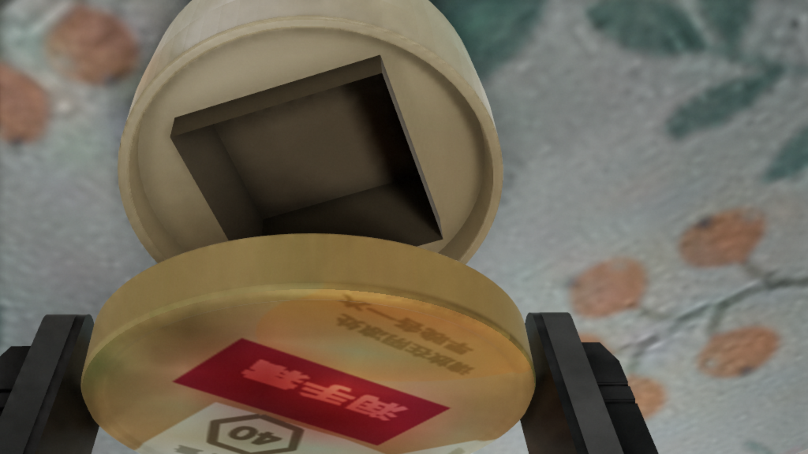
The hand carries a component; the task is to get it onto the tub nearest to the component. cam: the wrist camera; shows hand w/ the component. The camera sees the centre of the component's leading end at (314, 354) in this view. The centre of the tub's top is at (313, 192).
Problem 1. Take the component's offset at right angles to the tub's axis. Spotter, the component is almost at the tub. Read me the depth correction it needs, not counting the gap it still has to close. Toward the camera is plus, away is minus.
+19.8 mm
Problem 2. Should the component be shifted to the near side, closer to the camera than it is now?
Yes
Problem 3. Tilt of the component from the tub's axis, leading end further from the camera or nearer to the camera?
Nearer
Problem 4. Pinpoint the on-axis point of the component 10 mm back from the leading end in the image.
(313, 407)
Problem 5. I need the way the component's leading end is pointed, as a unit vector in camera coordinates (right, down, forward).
[-0.05, -0.81, 0.58]
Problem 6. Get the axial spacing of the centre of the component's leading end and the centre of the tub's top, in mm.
20.8
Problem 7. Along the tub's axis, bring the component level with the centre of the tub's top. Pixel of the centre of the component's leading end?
(315, 274)
